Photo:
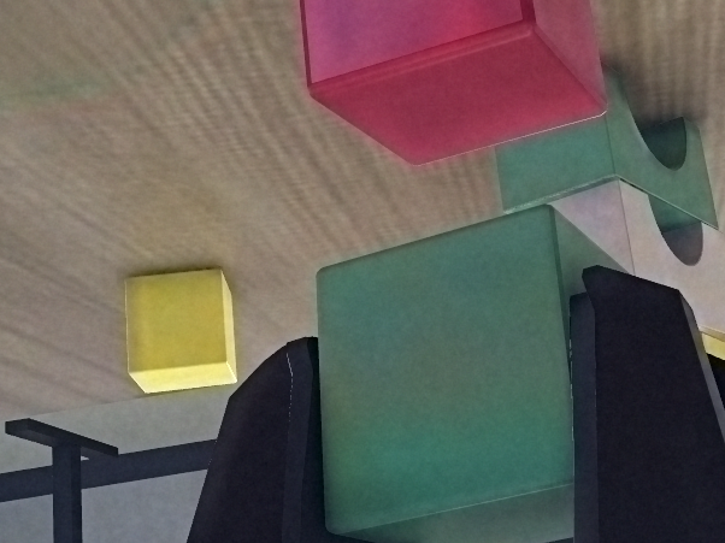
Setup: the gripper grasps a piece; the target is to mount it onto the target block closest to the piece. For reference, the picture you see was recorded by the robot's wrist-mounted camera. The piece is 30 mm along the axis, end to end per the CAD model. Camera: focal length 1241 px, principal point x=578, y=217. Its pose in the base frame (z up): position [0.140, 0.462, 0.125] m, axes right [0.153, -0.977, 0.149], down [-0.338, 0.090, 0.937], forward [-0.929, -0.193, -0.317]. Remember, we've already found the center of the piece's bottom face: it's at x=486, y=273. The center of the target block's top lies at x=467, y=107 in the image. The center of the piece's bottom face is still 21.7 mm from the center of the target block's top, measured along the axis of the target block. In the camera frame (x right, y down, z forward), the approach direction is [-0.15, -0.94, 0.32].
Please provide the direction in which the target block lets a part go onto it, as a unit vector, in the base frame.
[0.00, 0.00, -1.00]
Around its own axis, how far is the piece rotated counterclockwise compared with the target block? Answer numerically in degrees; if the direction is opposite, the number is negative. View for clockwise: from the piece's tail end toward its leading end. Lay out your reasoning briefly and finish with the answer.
Across its leading end, its midline runs from x=379, y=302 to x=599, y=242
Matched to the target block, that would run from x=376, y=300 to x=601, y=244
So it's rolled about 3° counterclockwise
Final answer: 3
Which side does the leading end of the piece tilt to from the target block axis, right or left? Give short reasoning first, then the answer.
Leading end at x=486, y=273
20 mm back along its center line: x=502, y=438
If it were straight, that would be at x=508, y=440
The difference has a component of 5.5 px left
At about 8.88 px/mm, that's 5.5 / 8.88 = 0.6 mm
Its tail end leans asin(0.6 / 20) = 2° that way, so its leading end points right
Final answer: Right
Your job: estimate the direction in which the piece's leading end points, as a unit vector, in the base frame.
[-0.09, -0.04, -1.00]
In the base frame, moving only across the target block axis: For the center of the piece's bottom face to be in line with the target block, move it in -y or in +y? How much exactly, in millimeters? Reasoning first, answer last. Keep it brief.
Move right ≈ 0.4 mm, along [0.12, -0.99, 0.00]
Move away from the camera ≈ 0.1 mm, along [-0.99, -0.12, 0.00]
y: 0.4 × -0.99 + 0.1 × -0.12 = -0.4 mm
Final answer: 0.4 mm -y
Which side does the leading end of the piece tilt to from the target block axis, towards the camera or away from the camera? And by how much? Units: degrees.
5° away
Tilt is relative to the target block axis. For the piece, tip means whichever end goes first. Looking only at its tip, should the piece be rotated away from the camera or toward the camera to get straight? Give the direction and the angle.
Toward the camera, 5°
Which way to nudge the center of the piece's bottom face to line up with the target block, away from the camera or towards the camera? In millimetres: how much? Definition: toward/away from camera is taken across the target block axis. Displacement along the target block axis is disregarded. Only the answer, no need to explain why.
0.1 mm away
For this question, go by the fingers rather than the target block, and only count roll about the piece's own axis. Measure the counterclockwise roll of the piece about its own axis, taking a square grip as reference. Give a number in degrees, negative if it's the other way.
0
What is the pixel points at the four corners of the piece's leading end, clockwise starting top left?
x=311, y=266, x=549, y=197, x=642, y=279, x=436, y=333
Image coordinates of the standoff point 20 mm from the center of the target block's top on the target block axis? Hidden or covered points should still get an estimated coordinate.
x=487, y=259
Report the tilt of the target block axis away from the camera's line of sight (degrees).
66
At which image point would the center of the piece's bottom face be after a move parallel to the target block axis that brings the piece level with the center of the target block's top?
x=464, y=107
